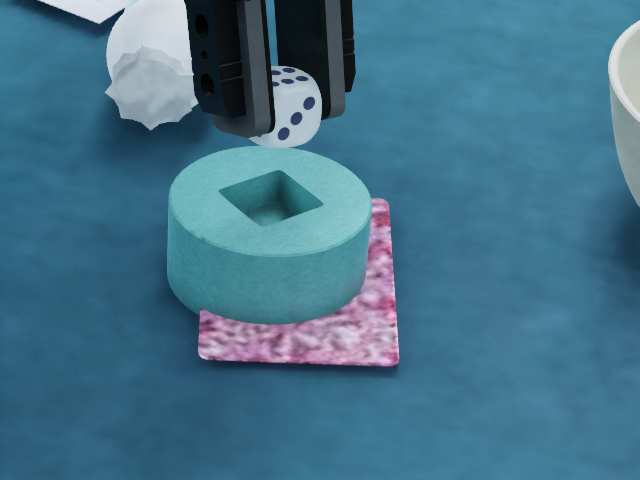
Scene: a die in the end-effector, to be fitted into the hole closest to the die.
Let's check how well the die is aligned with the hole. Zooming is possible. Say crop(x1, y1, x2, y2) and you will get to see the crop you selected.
crop(120, 0, 380, 260)
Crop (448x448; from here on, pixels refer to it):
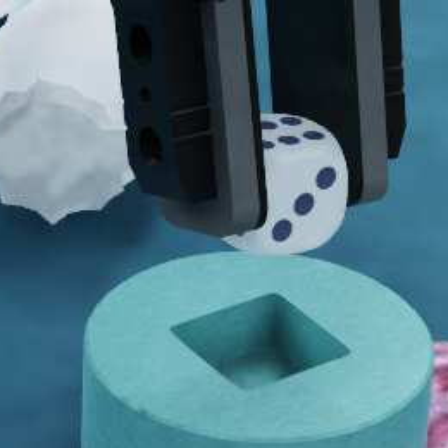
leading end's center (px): (271, 235)
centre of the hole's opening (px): (259, 340)
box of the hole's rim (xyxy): [164, 291, 355, 392]
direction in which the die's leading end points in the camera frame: [-0.05, 0.88, 0.46]
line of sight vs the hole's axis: 57.3°
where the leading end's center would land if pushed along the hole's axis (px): (265, 341)
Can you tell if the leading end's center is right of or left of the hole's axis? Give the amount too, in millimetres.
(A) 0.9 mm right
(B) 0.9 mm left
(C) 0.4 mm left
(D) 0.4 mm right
A
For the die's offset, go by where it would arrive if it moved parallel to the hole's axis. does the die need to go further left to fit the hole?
yes
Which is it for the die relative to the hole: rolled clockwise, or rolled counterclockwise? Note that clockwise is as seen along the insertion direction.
clockwise
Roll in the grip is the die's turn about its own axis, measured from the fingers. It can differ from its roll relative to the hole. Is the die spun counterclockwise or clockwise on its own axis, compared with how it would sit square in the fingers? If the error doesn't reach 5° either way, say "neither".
neither
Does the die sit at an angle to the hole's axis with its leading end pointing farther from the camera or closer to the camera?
closer
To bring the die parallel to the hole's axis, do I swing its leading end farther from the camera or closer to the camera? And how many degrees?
6.2° farther
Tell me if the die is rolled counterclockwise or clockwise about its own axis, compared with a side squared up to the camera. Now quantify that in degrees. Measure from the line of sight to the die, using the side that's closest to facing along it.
33.7° counterclockwise
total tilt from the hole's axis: 6.3°
